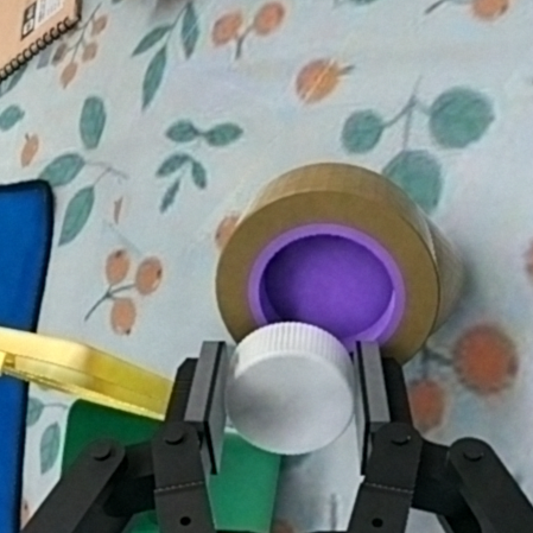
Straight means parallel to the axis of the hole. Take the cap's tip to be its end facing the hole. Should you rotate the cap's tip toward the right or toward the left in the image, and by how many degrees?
Toward the right, 6°
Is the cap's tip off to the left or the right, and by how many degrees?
The left, 6°
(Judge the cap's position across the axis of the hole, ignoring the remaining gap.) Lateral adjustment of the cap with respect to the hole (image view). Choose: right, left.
Right
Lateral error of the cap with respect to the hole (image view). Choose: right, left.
Left
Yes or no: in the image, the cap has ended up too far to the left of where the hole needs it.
Yes
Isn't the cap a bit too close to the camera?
No
